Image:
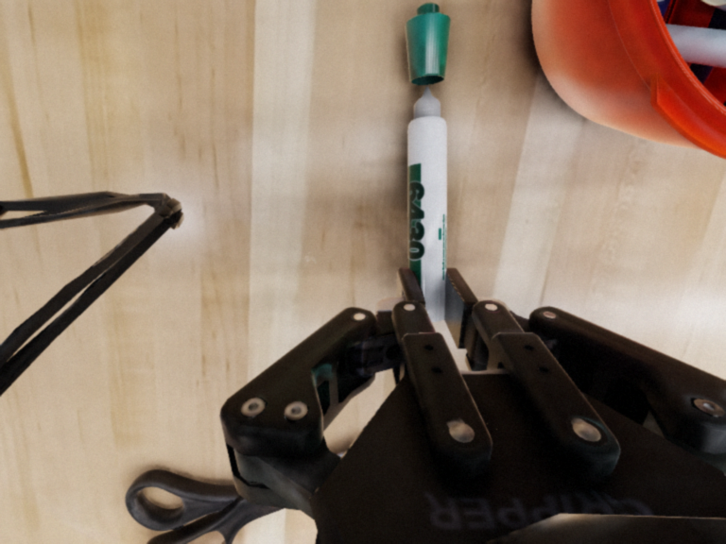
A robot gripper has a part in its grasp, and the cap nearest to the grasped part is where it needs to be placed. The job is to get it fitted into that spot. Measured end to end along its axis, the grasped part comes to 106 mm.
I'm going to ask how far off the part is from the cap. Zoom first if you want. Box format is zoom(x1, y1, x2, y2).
zoom(360, 50, 490, 180)
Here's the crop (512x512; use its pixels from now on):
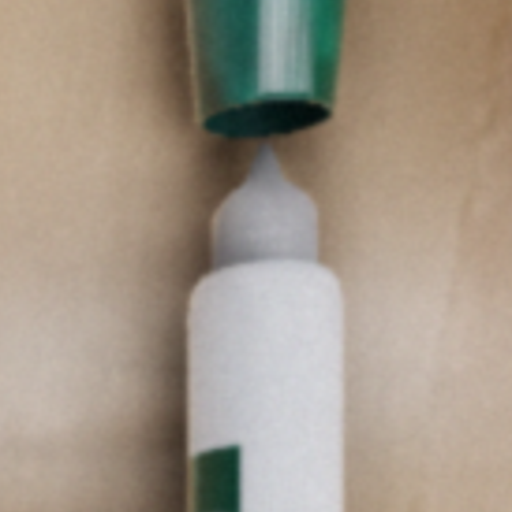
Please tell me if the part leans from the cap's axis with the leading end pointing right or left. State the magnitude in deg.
0 degrees
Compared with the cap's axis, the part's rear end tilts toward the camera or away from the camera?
Toward
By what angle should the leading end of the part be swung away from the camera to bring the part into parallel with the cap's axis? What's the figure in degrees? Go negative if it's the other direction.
-8
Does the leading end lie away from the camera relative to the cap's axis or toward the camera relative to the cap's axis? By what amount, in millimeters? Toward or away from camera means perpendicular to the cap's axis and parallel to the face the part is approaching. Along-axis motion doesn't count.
Away, 2 mm
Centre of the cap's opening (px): [265, 119]
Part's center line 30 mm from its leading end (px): [264, 417]
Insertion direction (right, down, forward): [-0.04, -0.97, -0.25]
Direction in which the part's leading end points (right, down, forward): [-0.02, -0.99, -0.11]
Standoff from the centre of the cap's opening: 2 mm
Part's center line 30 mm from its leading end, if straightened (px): [262, 422]
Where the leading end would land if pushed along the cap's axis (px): [264, 124]
